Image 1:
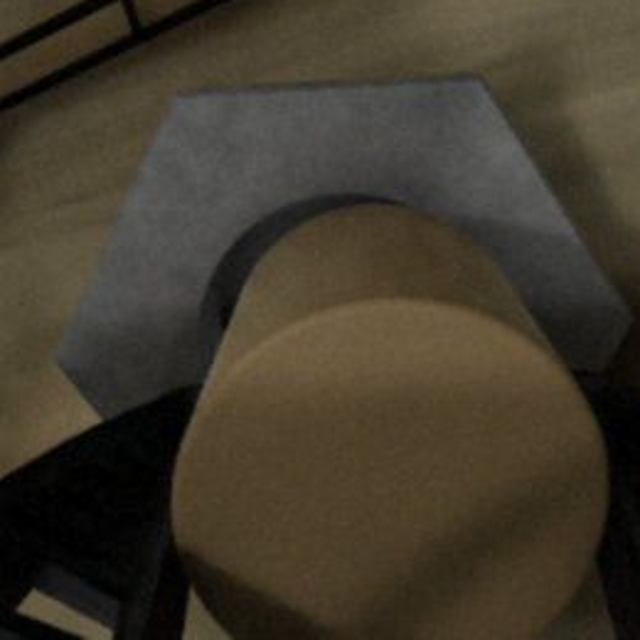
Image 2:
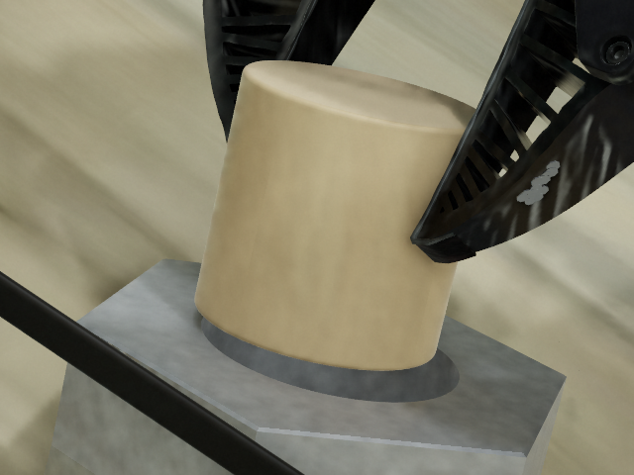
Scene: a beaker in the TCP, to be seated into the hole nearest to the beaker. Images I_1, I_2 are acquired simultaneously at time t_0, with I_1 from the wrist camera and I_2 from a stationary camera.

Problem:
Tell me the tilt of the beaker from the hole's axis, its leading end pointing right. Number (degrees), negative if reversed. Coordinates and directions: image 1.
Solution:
-1
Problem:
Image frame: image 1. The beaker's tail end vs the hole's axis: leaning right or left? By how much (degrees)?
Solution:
1° right
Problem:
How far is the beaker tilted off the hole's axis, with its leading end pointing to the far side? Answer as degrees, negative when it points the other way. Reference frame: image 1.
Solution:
-2
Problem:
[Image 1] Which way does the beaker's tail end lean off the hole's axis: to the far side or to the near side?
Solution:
far side
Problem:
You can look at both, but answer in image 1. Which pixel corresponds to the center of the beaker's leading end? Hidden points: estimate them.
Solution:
(376, 341)
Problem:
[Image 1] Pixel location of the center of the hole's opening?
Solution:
(347, 339)
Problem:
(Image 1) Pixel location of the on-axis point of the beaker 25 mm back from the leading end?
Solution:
(382, 397)
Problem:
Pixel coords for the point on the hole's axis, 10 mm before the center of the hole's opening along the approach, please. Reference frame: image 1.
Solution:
(346, 357)
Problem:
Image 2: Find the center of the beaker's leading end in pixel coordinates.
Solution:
(314, 326)
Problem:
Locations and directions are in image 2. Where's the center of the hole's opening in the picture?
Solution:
(330, 348)
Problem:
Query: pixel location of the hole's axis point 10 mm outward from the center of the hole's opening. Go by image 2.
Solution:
(339, 308)
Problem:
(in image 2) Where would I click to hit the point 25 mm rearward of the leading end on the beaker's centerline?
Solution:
(337, 225)
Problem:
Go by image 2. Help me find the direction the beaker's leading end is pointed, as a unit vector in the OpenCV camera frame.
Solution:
[-0.21, 0.95, 0.24]
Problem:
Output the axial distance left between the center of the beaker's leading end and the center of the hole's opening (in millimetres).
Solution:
3.1
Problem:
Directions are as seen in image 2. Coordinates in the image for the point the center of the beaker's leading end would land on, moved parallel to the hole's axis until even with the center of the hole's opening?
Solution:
(311, 338)
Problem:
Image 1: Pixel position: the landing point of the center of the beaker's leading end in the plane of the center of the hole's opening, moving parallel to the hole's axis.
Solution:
(375, 335)
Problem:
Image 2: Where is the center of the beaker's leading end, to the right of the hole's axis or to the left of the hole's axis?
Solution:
left
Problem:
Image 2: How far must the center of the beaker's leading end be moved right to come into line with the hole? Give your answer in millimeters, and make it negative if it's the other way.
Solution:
4.8
